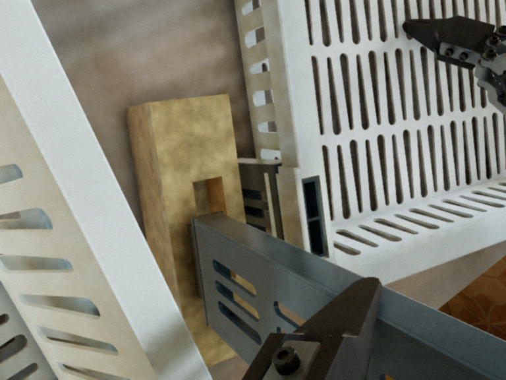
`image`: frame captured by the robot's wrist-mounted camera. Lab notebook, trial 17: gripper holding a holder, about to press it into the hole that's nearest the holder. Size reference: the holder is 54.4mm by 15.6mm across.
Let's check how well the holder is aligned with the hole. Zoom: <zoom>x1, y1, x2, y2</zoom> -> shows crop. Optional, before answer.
<zoom>120, 110, 390, 380</zoom>
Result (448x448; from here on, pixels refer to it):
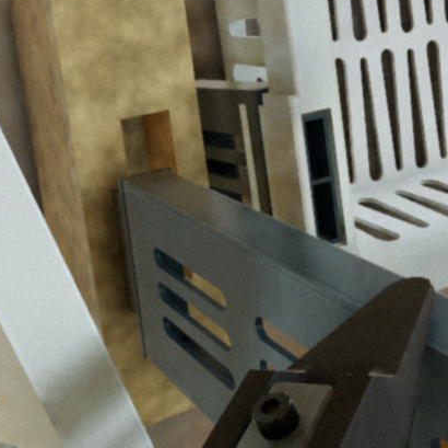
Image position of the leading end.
(132, 246)
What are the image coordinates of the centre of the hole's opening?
(157, 201)
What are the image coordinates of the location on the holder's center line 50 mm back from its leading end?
(201, 294)
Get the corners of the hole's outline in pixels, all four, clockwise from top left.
(120, 119), (168, 109), (192, 278), (145, 293)
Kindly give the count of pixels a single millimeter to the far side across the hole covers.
2.8
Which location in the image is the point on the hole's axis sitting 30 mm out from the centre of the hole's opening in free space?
(203, 213)
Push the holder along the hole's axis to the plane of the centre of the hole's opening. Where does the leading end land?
(130, 244)
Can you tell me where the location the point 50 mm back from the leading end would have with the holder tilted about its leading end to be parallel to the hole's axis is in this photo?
(213, 277)
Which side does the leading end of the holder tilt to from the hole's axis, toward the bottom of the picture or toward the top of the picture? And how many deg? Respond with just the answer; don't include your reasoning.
up, 6°
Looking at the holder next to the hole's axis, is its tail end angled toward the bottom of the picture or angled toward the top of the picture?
down
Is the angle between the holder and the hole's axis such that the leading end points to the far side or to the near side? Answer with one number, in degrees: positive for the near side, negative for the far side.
-2
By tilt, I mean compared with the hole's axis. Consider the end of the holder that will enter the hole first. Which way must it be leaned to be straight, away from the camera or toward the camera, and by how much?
Toward the camera, 2°
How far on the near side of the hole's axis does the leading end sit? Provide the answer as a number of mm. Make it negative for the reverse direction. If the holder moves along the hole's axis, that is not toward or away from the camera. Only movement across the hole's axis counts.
4.3
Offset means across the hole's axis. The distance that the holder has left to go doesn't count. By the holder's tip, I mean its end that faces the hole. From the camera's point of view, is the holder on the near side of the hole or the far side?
The near side.
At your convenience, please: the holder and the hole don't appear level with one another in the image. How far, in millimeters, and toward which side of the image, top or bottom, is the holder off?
Toward the bottom, 15.6 mm
